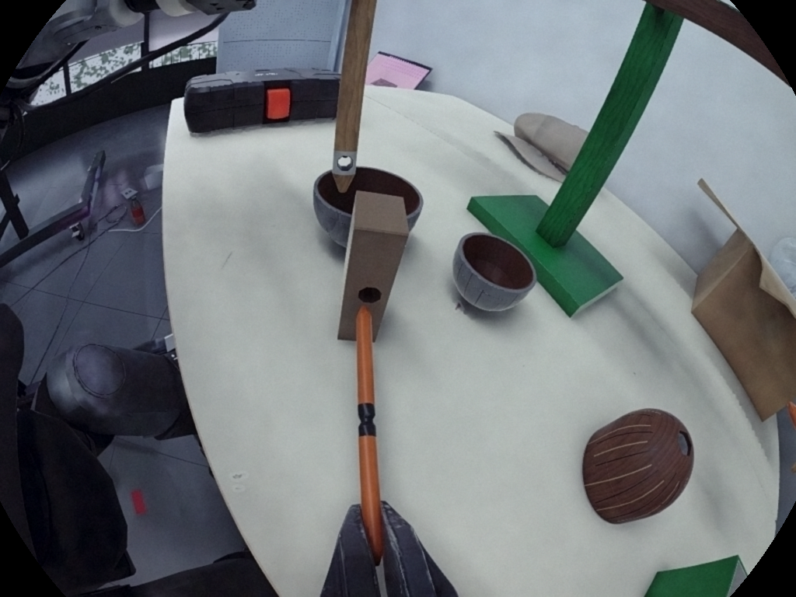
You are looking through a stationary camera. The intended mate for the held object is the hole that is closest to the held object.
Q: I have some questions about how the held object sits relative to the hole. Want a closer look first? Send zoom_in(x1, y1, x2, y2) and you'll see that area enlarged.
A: zoom_in(310, 250, 410, 350)
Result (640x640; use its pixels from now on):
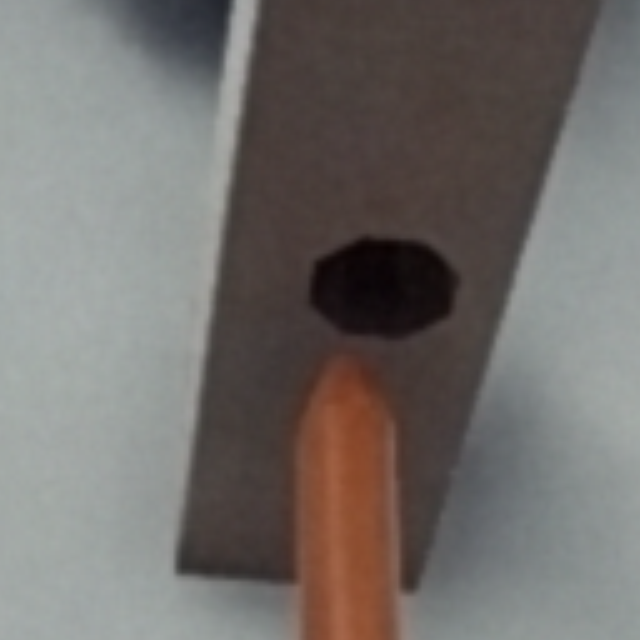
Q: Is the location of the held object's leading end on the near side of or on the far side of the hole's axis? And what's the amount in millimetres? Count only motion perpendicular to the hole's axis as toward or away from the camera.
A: 5.5 mm to the far side
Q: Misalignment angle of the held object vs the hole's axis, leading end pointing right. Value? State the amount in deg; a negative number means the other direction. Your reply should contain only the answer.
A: 0
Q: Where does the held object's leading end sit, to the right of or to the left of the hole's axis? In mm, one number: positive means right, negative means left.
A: -2.8
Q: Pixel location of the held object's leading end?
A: [345, 365]
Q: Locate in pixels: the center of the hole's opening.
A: [383, 289]
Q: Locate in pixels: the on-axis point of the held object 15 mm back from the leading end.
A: [347, 537]
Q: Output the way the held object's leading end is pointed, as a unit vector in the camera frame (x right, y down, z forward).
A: [-0.08, -0.77, 0.63]
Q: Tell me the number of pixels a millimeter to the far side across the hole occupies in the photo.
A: 9.2
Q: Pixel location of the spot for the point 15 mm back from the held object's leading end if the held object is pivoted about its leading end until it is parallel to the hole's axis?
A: [345, 534]
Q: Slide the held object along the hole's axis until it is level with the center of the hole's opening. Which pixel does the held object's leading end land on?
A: [345, 338]
